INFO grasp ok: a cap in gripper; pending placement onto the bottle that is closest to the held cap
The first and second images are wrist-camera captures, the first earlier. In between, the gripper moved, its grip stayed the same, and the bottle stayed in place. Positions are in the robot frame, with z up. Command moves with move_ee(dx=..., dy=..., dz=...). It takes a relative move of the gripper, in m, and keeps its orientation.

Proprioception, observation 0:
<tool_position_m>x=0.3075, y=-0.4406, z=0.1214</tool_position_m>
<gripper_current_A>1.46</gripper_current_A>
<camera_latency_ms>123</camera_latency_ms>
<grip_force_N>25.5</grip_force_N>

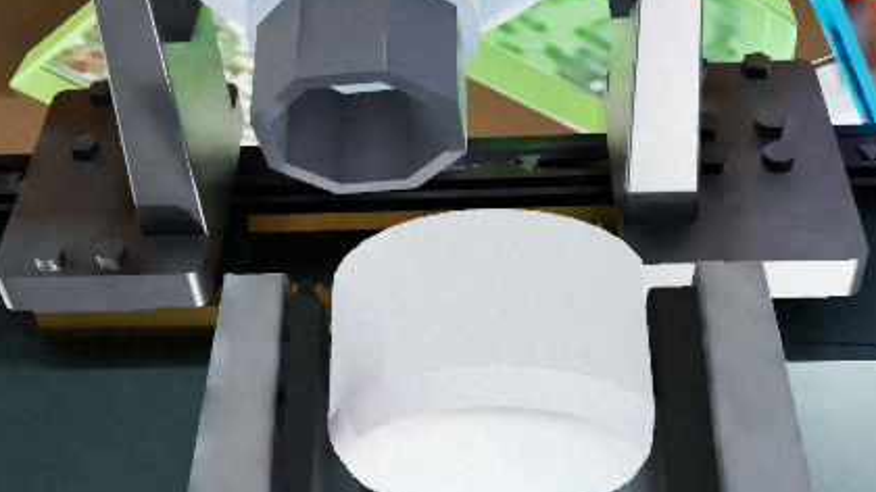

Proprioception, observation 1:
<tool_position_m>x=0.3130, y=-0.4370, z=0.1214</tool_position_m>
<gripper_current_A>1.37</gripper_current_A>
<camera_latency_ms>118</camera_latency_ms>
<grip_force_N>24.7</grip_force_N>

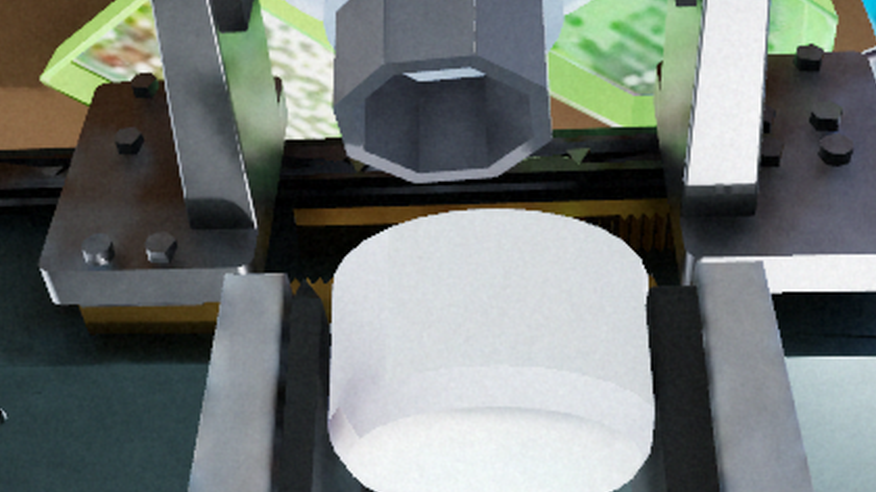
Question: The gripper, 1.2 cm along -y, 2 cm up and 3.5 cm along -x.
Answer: move_ee(dx=-0.0350, dy=-0.0120, dz=0.0200)
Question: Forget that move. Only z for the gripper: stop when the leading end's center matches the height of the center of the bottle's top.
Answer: move_ee(dx=0.0000, dy=0.0000, dz=-0.0143)
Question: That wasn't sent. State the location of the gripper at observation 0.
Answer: x=0.3075, y=-0.4406, z=0.1214
